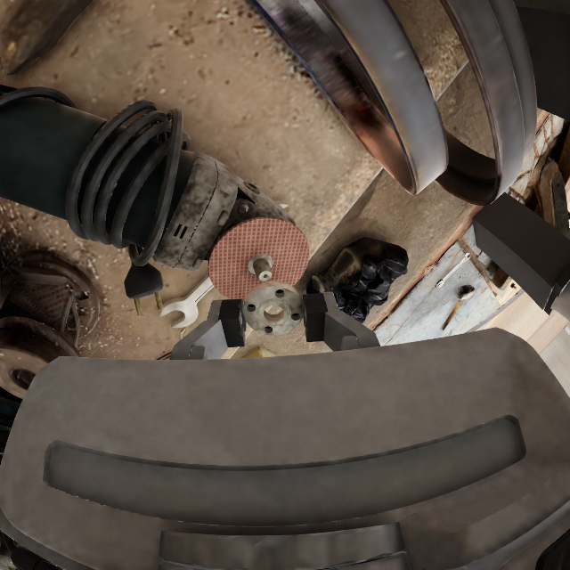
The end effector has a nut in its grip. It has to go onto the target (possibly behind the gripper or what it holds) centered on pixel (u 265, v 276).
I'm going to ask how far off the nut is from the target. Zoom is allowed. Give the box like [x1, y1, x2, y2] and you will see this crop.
[210, 230, 330, 350]
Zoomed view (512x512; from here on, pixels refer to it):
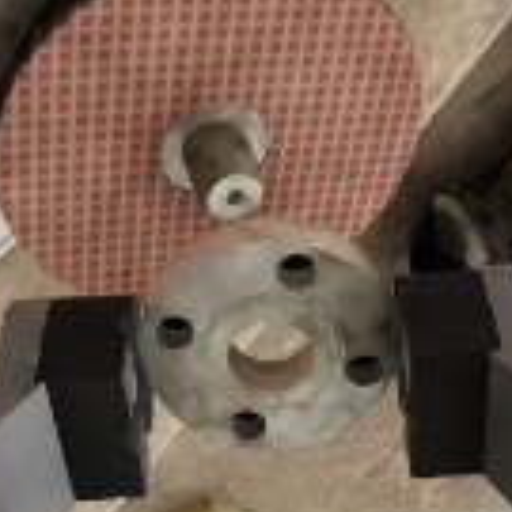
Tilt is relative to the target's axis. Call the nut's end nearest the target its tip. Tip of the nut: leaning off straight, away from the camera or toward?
Away
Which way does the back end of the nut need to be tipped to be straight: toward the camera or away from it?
The back end needs to be tipped away from the camera.
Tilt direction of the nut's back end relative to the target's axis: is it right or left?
left
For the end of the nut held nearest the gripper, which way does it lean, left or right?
left
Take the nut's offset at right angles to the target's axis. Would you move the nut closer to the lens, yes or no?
No
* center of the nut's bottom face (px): (270, 327)
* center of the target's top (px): (235, 197)
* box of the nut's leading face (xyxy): [144, 217, 396, 424]
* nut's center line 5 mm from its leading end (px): (270, 352)
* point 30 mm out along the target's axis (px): (300, 354)
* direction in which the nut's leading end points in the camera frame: [-0.04, -0.51, 0.86]
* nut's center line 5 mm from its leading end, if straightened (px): (282, 357)
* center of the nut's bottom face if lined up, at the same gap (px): (292, 334)
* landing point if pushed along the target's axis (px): (215, 188)
